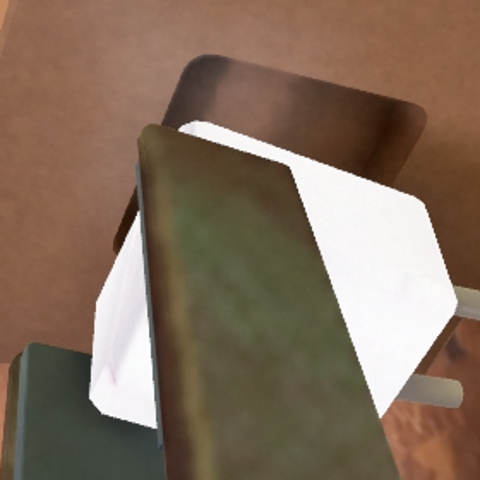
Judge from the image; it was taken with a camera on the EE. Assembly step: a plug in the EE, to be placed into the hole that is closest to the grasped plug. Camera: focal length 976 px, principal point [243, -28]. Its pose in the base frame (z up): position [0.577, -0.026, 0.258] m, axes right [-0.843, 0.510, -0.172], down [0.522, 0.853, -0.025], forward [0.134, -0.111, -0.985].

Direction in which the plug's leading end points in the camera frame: [-0.06, -0.48, 0.88]
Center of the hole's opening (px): [269, 184]
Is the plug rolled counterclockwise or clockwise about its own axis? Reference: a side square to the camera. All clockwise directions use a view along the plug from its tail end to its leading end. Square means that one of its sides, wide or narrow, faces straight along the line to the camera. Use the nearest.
Clockwise
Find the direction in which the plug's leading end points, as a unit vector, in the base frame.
[-0.08, -0.53, -0.84]
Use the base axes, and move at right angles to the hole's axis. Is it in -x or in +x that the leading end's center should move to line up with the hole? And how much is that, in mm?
4.8 mm -x
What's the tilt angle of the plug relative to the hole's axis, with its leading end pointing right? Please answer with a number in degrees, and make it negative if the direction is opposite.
7
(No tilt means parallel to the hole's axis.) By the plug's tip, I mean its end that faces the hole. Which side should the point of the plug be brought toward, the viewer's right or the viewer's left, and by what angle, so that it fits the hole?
The viewer's left, 7°
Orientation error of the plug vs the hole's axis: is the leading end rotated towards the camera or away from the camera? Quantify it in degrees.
6° away
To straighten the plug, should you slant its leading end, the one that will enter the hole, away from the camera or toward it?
toward
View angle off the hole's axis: 47°
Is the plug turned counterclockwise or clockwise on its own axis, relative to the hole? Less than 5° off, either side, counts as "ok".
ok
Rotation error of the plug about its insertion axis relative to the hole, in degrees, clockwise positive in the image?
+2
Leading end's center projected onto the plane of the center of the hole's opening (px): [240, 191]
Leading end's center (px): [257, 254]
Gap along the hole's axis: 14.3 mm
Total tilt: 9°
